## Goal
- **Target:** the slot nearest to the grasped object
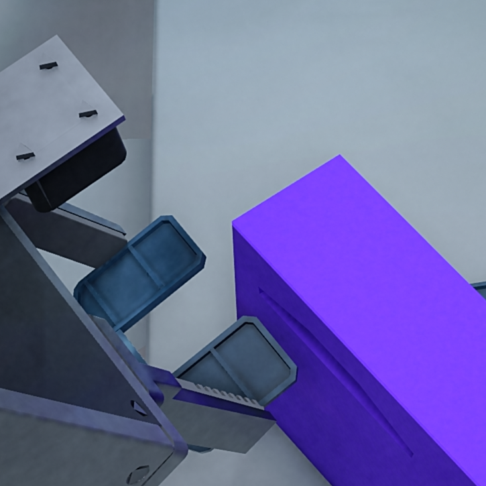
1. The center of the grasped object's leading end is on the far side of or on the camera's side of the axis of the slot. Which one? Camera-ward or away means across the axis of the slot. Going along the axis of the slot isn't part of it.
far side

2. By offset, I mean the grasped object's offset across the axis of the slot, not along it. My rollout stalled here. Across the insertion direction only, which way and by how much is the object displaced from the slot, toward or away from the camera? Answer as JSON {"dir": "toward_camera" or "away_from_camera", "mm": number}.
{"dir": "away_from_camera", "mm": 14}

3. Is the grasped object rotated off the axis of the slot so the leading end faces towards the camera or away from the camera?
towards

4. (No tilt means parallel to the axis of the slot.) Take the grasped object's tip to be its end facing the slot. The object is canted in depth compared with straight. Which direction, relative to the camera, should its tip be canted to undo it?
Away from the camera

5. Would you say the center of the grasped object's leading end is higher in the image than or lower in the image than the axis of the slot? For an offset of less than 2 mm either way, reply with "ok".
higher

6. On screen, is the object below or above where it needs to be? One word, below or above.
above

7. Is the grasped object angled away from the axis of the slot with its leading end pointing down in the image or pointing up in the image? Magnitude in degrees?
up, 6°

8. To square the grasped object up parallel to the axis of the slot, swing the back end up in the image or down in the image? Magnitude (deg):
up, 6°
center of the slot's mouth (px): (333, 365)
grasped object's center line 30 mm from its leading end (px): (145, 358)
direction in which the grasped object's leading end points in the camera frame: [0.78, -0.63, 0.04]
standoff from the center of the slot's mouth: 0.007 m
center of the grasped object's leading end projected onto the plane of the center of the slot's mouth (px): (254, 274)
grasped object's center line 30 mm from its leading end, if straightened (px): (141, 346)
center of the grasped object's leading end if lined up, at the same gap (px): (312, 380)
